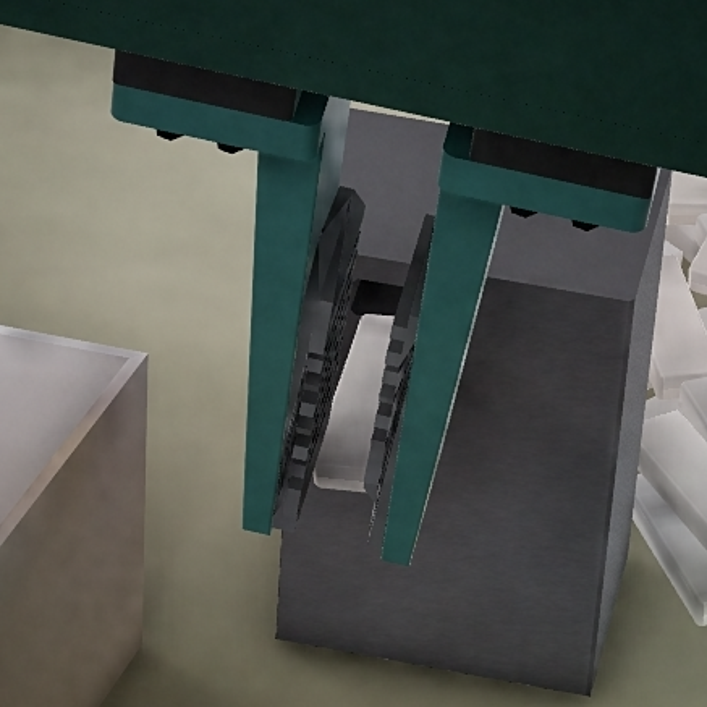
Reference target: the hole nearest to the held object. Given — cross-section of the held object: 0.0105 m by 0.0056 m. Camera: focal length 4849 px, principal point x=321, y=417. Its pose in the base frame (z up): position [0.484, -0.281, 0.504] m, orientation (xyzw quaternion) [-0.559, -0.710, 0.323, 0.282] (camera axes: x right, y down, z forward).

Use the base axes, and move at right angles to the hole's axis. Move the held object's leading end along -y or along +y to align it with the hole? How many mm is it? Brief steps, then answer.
Move right ≈ -2.4 mm, along [0.00, 0.98, -0.21]
Move to the far side ≈ -2.8 mm, along [0.00, -0.21, -0.98]
y: -2.4 × 0.98 + -2.8 × -0.21 = -1.8 mm
Final answer: -y, 1.8 mm
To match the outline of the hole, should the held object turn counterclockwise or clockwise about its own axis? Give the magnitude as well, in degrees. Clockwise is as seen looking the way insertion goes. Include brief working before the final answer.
Across its leading end, its midline runs from x=363, y=324 to x=433, y=330
Matched to the hole, that would run from x=363, y=321 to x=433, y=334
So it's rolled about 7° counterclockwise
Final answer: clockwise, 7°
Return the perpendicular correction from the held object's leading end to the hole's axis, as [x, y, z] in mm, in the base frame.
[0.0, -1.7, 3.3]
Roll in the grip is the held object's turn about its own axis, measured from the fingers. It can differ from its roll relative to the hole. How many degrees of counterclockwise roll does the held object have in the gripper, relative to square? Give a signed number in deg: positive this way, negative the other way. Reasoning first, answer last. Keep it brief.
Across its leading end, its midline runs from x=363, y=324 to x=433, y=330
Square in the fingers, that would run from x=363, y=319 to x=433, y=335
So it's rolled about 11° counterclockwise
Final answer: 11
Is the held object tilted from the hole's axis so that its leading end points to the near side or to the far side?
near side
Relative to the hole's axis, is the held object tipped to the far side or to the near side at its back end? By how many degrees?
far side, 6°
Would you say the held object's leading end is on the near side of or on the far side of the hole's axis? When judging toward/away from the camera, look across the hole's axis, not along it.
far side
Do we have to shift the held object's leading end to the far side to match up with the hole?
no
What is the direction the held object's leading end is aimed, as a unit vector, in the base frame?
[-1.00, 0.01, 0.10]
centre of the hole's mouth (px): x=389, y=302
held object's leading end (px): x=398, y=327
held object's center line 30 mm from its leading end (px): x=351, y=469
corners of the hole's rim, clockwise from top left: x=352, y=277, x=430, y=291, x=427, y=327, x=350, y=313
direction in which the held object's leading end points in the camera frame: [0.23, -0.68, 0.69]
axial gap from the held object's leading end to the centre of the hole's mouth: 1.3 mm
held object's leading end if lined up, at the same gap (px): x=388, y=307
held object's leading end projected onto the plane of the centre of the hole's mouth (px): x=400, y=322
